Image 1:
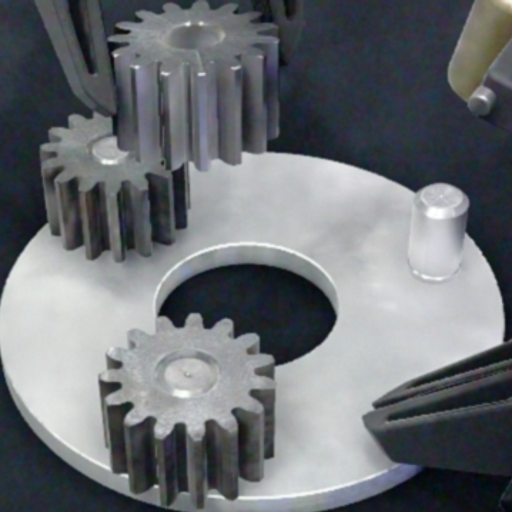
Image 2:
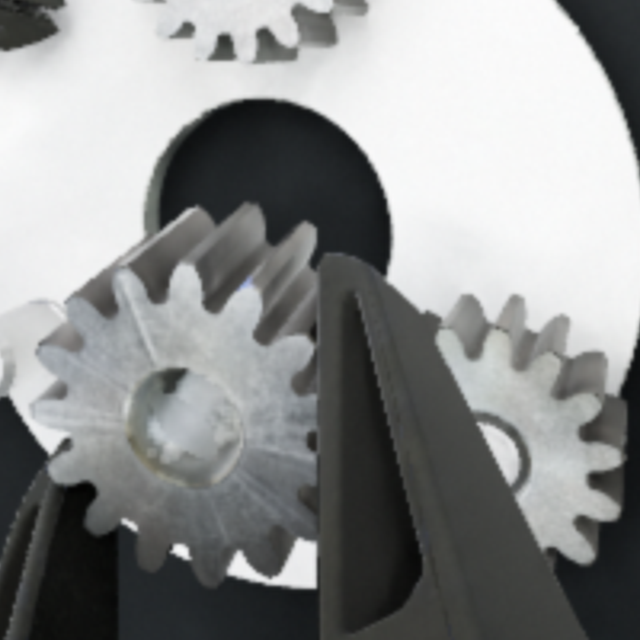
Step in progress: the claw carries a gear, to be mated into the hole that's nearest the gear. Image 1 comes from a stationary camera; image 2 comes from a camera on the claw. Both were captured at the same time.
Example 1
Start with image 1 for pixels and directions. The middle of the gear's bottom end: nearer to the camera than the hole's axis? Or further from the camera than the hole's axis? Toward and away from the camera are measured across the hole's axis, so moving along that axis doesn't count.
further
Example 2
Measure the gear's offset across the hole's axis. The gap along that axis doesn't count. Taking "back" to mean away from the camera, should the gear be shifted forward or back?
forward
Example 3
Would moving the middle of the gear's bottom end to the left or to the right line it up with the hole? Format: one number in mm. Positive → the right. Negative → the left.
12.5
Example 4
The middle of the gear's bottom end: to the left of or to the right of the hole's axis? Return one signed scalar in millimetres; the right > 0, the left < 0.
-12.5
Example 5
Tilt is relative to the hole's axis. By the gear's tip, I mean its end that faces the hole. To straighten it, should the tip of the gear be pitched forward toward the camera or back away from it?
The tip should be pitched back away from the camera.
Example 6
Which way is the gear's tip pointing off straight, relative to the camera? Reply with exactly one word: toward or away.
toward
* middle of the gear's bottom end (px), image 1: (195, 131)
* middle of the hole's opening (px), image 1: (246, 303)
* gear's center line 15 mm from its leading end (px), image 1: (194, 77)
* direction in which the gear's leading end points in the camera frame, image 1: [0.07, 0.80, 0.59]
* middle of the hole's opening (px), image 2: (261, 229)
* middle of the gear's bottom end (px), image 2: (246, 344)
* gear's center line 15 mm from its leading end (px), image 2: (212, 388)
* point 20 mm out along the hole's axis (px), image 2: (225, 247)
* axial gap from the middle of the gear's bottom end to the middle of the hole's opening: 50.2 mm
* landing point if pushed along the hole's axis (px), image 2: (336, 274)
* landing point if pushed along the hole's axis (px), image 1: (200, 278)
